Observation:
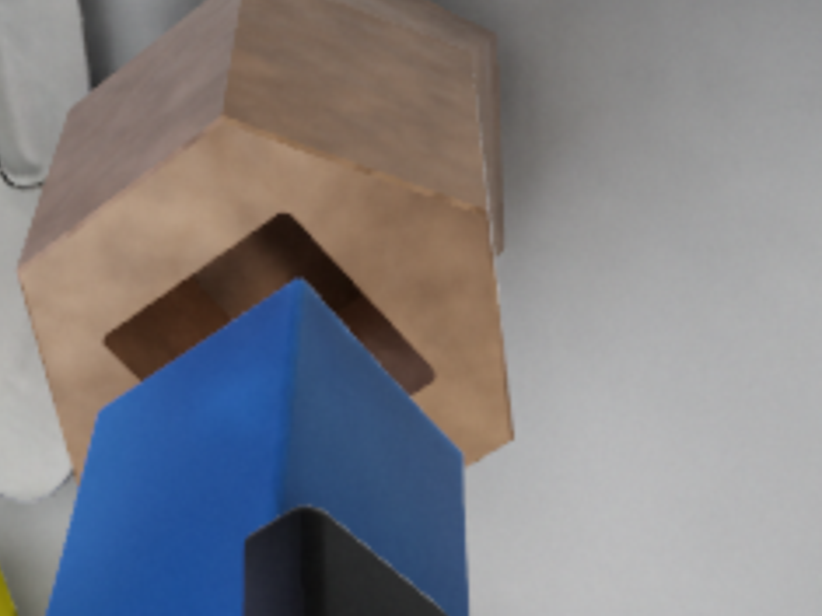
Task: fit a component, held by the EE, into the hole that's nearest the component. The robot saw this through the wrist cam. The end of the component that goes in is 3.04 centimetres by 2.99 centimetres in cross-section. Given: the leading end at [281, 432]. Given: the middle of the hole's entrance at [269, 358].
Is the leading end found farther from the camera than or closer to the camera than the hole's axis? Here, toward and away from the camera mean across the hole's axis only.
Closer
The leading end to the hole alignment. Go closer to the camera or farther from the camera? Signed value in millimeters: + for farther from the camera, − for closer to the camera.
8.9
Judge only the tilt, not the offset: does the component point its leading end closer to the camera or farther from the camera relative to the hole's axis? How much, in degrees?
1 deg closer
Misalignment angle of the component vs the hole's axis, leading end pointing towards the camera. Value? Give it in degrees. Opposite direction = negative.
1
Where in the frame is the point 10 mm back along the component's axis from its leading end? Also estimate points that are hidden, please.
[276, 487]
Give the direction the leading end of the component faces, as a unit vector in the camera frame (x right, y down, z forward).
[0.08, -0.57, 0.82]
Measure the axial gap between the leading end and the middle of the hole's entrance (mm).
28.5
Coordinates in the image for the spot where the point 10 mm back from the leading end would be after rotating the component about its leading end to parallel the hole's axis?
[277, 486]
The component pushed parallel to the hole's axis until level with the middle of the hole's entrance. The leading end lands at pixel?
[291, 300]
